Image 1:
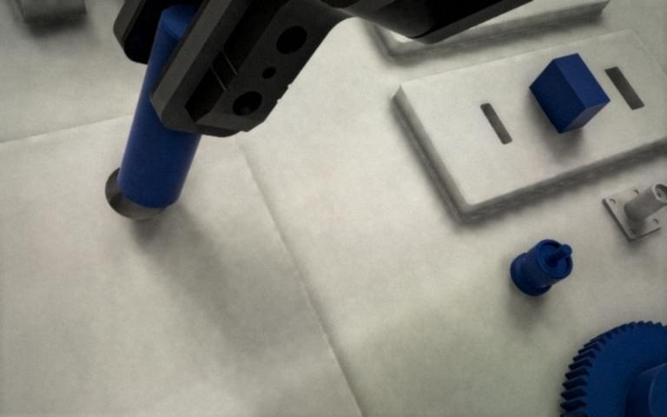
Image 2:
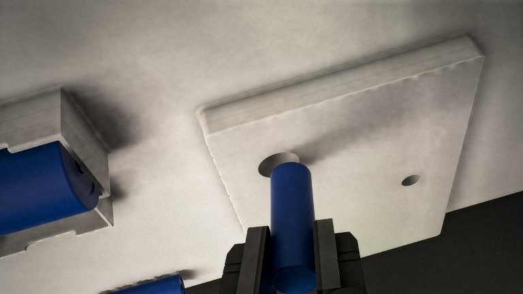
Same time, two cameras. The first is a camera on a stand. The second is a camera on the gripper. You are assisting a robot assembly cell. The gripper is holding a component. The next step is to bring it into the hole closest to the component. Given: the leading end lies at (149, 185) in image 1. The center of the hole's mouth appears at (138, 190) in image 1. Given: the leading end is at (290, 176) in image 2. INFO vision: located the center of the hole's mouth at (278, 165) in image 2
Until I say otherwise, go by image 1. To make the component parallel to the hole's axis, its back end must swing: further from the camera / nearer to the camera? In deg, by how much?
Nearer, 16°
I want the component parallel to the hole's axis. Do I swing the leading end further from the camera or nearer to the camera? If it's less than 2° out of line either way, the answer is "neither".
Further
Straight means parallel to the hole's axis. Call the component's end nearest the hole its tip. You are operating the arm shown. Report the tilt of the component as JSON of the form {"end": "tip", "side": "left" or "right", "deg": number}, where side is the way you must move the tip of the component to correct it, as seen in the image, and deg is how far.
{"end": "tip", "side": "right", "deg": 9}
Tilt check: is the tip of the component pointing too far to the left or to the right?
left
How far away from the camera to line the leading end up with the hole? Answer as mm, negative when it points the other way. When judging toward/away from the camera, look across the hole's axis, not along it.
2.4
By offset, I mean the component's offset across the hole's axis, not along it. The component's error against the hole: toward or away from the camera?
Toward
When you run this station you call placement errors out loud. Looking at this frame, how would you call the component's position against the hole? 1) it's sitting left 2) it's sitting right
2
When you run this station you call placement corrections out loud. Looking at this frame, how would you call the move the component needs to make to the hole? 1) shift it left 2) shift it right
1
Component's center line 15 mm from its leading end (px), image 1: (162, 143)
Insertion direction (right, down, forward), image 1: [-0.27, 0.45, 0.85]
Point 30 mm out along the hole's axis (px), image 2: (298, 230)
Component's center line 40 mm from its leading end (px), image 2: (294, 258)
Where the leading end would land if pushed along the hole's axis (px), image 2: (286, 161)
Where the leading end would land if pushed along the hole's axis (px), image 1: (148, 199)
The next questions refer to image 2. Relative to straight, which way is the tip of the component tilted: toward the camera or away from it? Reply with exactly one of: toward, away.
away
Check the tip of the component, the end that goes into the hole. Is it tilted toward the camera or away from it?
Away from it
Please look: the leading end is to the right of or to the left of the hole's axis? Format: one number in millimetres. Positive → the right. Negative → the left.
3.2
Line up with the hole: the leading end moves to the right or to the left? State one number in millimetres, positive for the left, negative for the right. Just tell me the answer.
3.2
